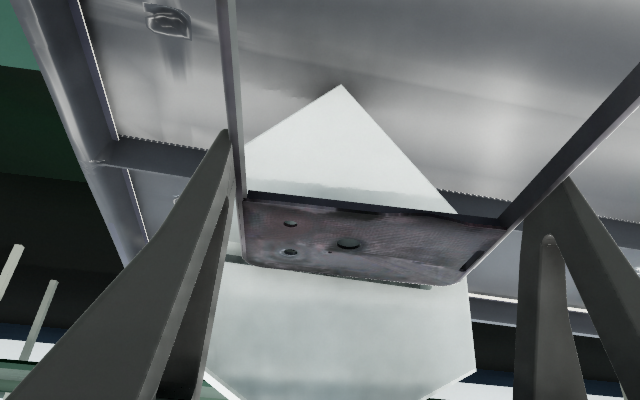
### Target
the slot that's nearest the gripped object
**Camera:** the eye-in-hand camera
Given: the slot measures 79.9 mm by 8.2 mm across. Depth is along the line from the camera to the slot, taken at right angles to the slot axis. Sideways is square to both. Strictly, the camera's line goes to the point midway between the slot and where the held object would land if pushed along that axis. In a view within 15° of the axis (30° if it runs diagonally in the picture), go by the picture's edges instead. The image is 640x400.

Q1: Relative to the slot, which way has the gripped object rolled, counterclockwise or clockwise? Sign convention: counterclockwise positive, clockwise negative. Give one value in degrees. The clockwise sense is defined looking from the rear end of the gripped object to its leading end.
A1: 0
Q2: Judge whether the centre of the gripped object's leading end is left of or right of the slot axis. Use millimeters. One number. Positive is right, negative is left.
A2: +7
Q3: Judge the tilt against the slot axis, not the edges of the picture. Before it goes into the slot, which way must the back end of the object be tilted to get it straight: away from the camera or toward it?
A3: The back end must be tilted 3° away from the camera.
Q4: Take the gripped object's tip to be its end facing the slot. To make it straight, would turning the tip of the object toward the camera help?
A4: Yes
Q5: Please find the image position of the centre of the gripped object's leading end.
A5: [350, 270]
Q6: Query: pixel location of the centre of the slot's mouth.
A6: [329, 266]
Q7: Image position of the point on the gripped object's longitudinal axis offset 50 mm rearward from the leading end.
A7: [379, 200]
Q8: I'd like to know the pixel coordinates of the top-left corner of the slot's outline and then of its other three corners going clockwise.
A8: [223, 240], [431, 270], [432, 290], [219, 261]
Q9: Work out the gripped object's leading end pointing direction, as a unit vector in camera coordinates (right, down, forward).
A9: [-0.10, 0.51, 0.85]
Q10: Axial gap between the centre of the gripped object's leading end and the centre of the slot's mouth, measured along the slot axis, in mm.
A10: 4 mm
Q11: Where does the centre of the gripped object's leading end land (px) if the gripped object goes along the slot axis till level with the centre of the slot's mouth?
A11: [347, 274]
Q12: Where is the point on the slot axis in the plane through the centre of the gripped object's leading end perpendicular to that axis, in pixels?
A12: [331, 261]
